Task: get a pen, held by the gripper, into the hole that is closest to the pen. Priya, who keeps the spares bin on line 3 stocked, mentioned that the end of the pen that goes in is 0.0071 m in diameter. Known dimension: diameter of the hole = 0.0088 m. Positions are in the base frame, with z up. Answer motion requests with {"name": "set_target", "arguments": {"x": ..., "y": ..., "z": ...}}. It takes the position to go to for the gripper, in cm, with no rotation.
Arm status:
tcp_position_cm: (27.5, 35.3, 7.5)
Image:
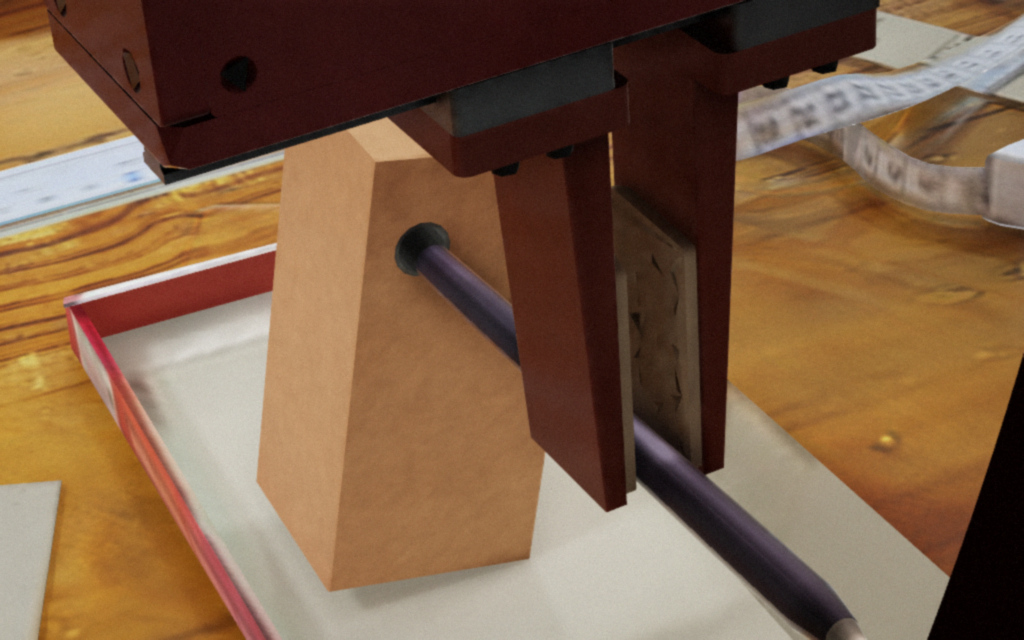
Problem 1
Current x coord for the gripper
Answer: 27.5 cm
